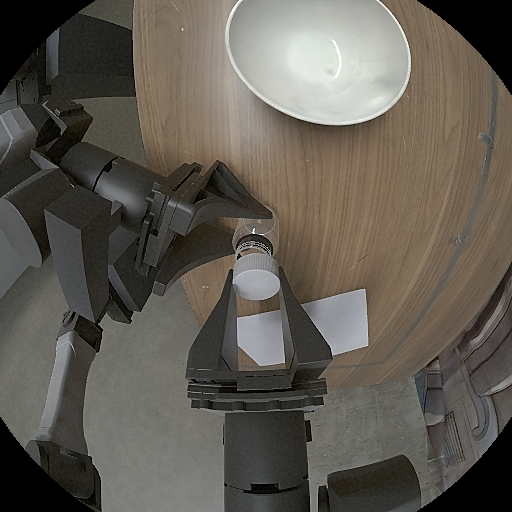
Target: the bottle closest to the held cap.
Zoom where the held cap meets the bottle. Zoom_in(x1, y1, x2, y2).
zoom_in(210, 200, 310, 300)
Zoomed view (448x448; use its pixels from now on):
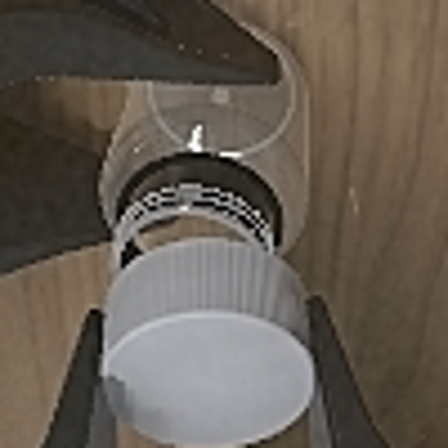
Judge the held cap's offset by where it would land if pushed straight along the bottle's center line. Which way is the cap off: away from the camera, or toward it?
toward
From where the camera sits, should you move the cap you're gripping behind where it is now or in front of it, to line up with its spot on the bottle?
Behind
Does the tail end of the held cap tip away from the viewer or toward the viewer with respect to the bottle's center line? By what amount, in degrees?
Away, 4.6°
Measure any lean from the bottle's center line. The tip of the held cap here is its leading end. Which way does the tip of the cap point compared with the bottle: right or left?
Left
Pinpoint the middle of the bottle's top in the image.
[190, 275]
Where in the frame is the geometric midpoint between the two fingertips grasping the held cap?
[213, 324]
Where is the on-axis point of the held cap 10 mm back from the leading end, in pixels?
[203, 350]
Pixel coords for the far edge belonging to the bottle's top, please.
[180, 335]
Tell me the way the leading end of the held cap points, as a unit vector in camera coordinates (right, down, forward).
[-0.01, -0.68, 0.74]
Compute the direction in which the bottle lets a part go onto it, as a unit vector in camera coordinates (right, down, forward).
[0.10, -0.60, 0.79]
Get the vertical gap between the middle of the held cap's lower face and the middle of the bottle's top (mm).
17.3 mm
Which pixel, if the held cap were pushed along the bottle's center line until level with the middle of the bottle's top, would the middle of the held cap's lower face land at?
[211, 251]
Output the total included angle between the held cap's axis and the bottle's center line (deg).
8.1°
